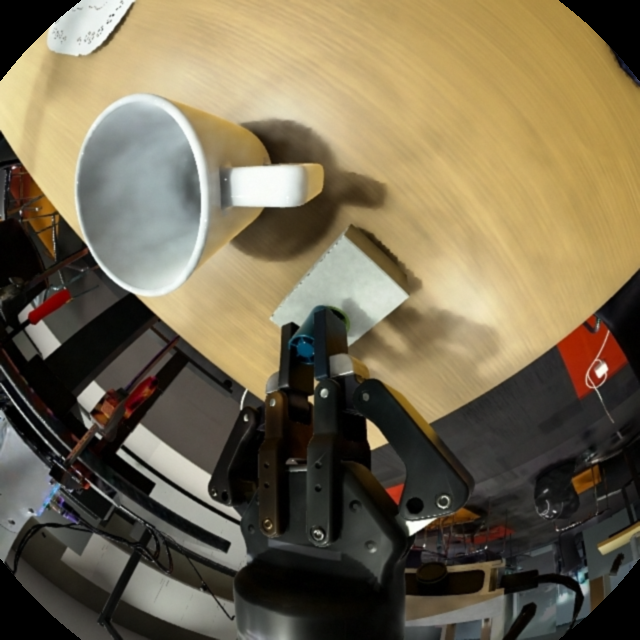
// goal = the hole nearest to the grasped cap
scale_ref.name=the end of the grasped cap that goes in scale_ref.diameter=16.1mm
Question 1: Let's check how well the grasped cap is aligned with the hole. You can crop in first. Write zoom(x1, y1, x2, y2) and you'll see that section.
zoom(270, 270, 370, 370)
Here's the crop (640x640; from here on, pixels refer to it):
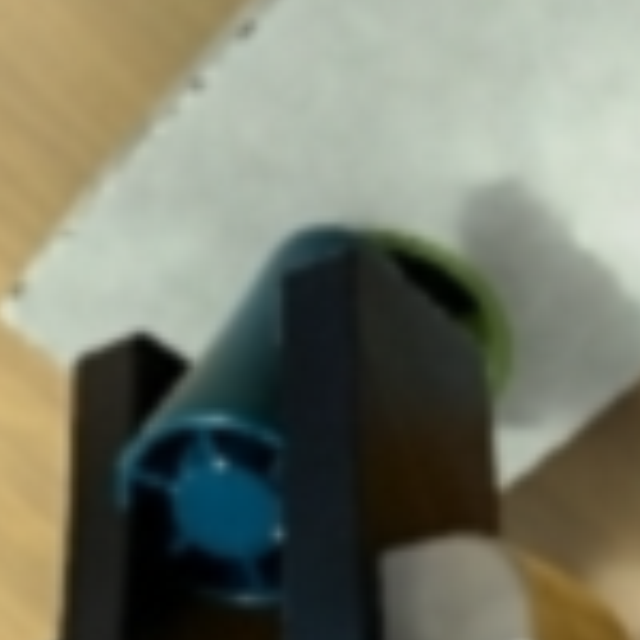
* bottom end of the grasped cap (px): [335, 288]
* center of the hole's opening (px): [386, 342]
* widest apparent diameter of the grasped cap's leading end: 149 px
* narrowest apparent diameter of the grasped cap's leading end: 124 px
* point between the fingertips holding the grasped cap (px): [280, 347]
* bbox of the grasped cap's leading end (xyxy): [263, 223, 408, 351]
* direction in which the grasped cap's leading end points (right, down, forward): [0.24, -0.51, 0.82]
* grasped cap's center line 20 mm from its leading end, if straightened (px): [283, 409]
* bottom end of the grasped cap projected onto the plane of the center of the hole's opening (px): [341, 275]
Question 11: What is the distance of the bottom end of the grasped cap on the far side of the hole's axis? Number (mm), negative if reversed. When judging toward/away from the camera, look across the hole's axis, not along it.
-5.2
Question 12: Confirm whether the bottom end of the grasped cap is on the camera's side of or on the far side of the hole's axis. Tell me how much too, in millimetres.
5.2 mm to the camera's side
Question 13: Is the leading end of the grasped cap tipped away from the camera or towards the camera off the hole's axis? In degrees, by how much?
0°
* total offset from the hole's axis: 8.2 mm
